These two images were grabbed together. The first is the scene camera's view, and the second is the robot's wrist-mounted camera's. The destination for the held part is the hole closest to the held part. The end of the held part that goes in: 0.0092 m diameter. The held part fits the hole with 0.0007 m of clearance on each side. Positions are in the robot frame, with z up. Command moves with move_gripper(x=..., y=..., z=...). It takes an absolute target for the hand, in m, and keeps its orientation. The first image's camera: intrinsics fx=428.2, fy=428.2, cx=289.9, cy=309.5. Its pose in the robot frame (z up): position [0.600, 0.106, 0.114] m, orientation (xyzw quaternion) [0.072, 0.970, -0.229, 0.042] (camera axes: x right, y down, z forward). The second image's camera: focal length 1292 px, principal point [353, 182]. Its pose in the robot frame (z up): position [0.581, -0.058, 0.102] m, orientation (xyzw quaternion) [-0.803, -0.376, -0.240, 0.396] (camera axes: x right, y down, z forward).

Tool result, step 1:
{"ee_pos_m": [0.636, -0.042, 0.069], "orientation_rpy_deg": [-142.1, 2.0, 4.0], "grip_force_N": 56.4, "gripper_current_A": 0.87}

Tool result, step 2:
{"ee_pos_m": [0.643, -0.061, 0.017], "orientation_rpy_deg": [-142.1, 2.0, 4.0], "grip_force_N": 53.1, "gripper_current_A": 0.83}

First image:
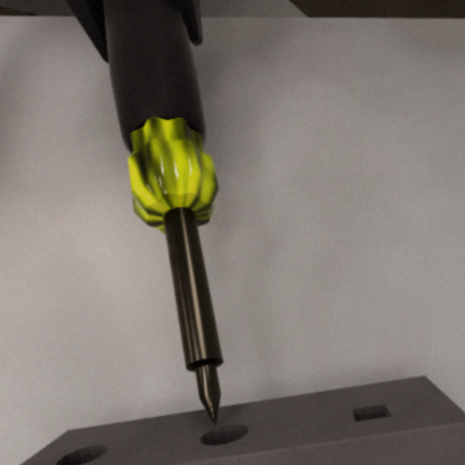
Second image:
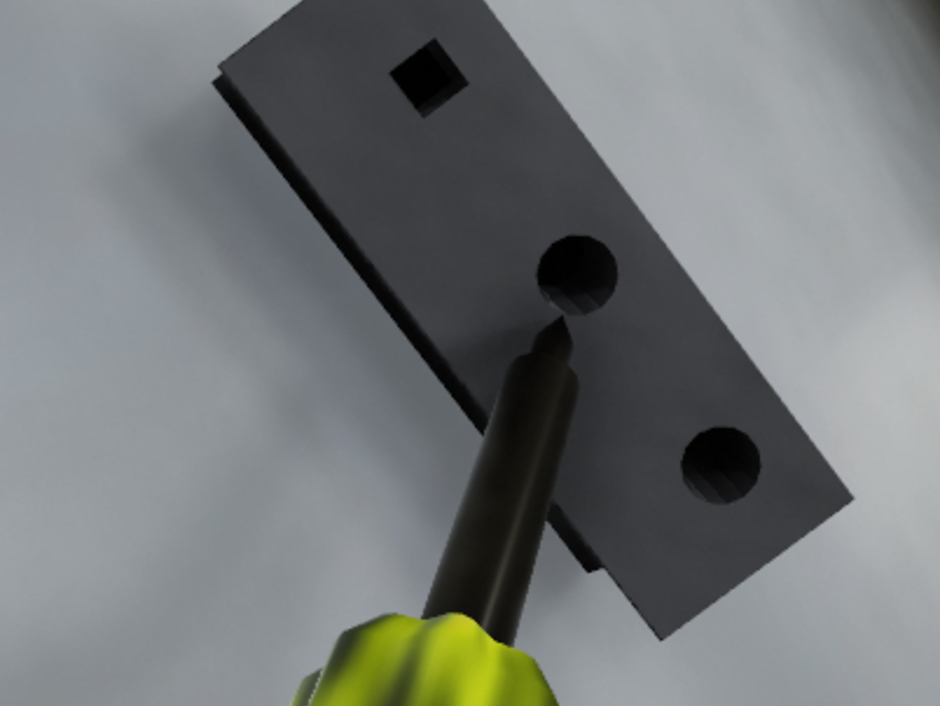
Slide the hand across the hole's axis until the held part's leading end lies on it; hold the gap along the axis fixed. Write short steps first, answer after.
Now at [0.643, -0.061, 0.017]
Move by [-0.003, 0.003, 0.004]
x: 0.643 - 0.003 = 0.640
y: -0.061 + 0.003 = -0.058
z: 0.017 + 0.004 = 0.021
=> move_gripper(x=0.640, y=-0.058, z=0.021)
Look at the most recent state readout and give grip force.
53.1 N
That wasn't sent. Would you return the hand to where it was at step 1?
move_gripper(x=0.636, y=-0.042, z=0.069)
